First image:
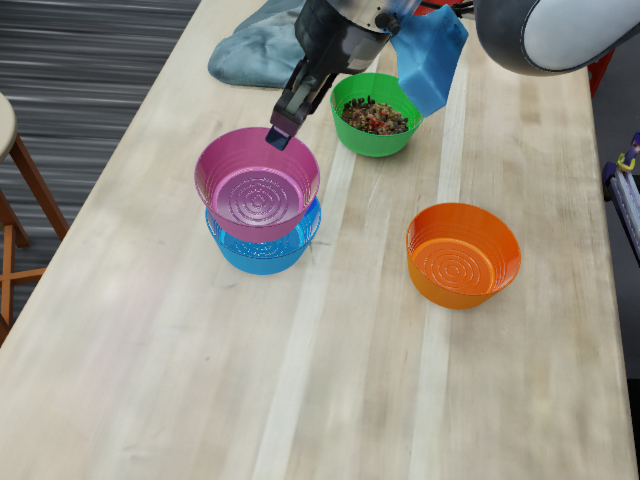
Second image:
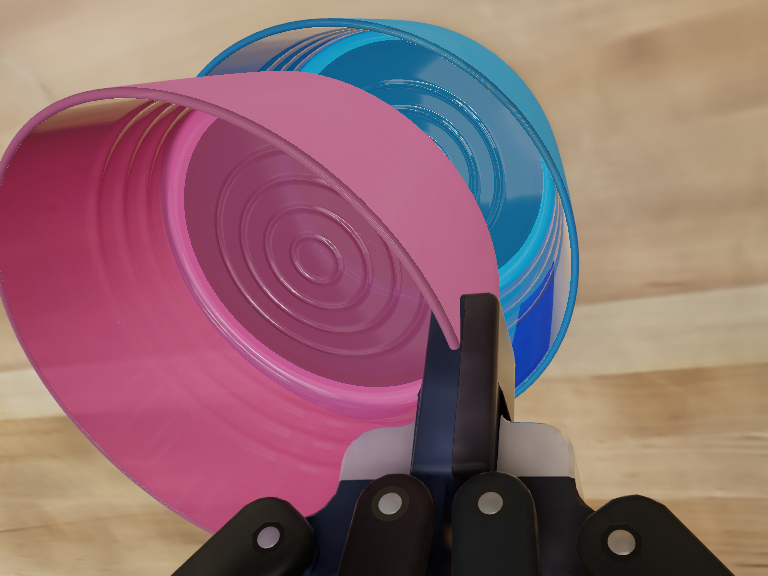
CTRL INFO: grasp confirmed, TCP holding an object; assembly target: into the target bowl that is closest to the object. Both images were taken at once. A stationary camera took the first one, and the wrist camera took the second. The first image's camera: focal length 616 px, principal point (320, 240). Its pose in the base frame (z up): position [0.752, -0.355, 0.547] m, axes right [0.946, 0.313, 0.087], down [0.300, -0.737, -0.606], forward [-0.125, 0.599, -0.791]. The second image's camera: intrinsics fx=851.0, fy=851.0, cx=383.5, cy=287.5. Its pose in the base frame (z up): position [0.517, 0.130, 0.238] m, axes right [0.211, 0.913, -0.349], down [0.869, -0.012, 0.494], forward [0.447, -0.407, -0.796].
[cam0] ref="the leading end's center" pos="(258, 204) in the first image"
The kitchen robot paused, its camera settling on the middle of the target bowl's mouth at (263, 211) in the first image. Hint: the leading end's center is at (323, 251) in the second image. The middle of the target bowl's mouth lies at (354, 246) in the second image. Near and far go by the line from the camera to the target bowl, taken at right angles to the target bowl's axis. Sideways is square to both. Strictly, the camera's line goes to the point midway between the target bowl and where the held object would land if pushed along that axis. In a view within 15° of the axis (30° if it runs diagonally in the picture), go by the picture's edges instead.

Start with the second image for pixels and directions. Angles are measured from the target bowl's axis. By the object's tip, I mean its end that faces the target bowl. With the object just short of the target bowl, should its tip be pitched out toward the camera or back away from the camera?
Back away from the camera
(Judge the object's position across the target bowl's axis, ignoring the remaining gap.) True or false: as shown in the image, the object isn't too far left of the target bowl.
False
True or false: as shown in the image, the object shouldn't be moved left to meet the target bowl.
True
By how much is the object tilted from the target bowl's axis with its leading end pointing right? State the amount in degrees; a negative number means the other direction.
2.4
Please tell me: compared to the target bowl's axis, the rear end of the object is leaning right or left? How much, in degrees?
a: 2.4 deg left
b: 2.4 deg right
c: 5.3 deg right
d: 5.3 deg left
a
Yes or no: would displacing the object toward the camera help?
No
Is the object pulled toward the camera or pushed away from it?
pulled
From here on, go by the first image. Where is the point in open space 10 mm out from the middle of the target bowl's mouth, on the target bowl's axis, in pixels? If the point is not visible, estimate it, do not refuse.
(263, 205)
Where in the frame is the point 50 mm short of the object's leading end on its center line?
(258, 173)
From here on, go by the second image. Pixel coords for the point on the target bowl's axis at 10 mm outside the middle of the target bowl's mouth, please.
(340, 264)
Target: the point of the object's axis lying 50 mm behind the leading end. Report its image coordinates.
(208, 367)
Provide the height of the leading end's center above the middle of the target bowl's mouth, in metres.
0.0123 m
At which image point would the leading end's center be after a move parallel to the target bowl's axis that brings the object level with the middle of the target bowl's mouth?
(342, 230)
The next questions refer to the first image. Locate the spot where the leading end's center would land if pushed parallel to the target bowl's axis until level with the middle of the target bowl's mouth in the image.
(258, 211)
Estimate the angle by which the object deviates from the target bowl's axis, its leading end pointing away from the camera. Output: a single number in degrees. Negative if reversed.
5.7
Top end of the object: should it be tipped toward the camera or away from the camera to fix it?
away
